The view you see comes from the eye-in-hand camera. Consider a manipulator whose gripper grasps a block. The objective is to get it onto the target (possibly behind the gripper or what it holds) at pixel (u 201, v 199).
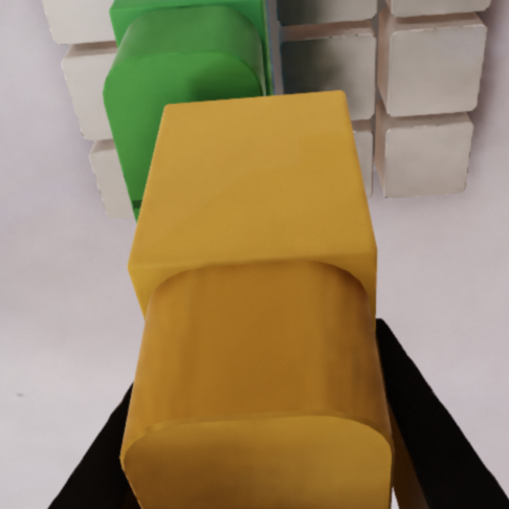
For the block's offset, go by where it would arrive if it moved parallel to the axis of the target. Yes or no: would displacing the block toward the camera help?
Yes
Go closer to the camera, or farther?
Closer.
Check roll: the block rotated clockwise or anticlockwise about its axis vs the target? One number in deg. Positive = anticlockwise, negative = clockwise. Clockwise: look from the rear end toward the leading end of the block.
0.7
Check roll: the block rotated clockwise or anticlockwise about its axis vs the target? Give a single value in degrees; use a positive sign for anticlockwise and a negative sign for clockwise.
0.7
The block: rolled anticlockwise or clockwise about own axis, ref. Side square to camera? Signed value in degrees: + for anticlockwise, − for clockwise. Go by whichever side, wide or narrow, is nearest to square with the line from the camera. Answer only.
4.8
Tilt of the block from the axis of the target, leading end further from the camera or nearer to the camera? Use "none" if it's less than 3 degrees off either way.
none
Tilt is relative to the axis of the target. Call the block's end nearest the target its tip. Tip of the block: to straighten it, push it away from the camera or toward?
Away
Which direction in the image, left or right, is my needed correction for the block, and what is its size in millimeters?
Left, 13.6 mm
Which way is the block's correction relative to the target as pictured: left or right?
Left
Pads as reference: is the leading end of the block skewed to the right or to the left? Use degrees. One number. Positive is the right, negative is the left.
-0.6
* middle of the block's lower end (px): (270, 237)
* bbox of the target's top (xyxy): [101, 50, 280, 309]
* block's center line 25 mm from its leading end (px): (271, 341)
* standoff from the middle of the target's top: 4.8 mm
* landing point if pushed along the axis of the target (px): (270, 222)
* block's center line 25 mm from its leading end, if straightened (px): (274, 337)
